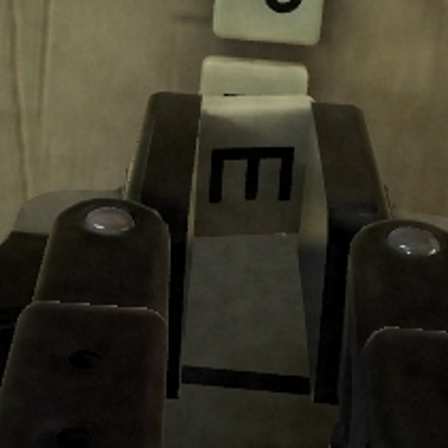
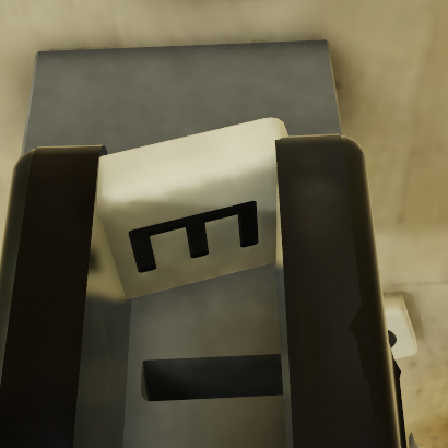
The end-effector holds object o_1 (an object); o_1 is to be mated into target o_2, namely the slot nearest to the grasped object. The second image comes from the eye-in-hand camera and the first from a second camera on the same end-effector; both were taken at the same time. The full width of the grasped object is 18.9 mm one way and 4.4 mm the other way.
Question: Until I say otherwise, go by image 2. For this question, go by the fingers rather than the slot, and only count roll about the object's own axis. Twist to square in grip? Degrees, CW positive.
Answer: +13°
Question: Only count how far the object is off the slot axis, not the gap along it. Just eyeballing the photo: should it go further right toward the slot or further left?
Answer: It should go further right.
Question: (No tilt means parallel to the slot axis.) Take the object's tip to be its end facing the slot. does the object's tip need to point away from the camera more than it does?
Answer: no
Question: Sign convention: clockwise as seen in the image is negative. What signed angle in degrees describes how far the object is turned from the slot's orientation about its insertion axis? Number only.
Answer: 12
